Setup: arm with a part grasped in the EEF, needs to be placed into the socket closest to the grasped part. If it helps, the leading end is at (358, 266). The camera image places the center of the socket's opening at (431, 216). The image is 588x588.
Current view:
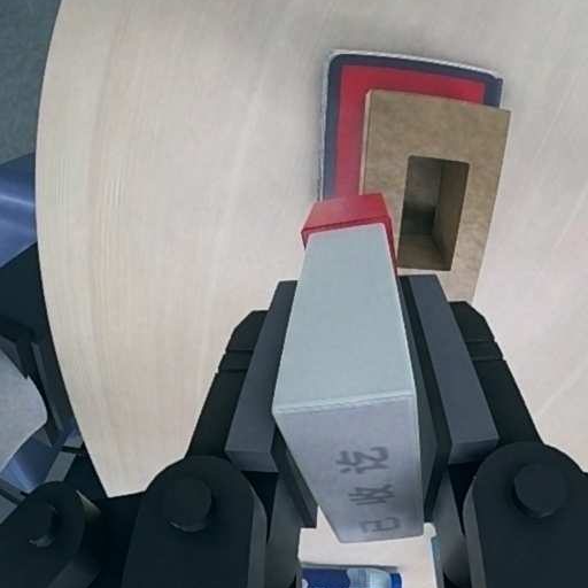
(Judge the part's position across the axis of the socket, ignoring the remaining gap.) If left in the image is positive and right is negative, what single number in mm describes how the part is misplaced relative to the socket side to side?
+26 mm
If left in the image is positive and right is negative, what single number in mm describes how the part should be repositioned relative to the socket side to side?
-26 mm
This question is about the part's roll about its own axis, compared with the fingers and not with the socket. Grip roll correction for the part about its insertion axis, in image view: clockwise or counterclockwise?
clockwise
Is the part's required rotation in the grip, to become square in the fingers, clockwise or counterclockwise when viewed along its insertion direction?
Clockwise
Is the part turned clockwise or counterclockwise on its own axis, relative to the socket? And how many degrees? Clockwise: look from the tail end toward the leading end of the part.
counterclockwise, 12°
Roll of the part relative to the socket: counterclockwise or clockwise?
counterclockwise
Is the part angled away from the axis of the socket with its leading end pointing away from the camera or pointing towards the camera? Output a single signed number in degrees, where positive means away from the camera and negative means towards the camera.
+1
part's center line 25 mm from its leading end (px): (360, 316)
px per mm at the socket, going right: 2.8
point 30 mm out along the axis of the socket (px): (452, 249)
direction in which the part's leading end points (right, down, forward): [-0.03, -0.55, 0.84]
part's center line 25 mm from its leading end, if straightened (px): (359, 319)
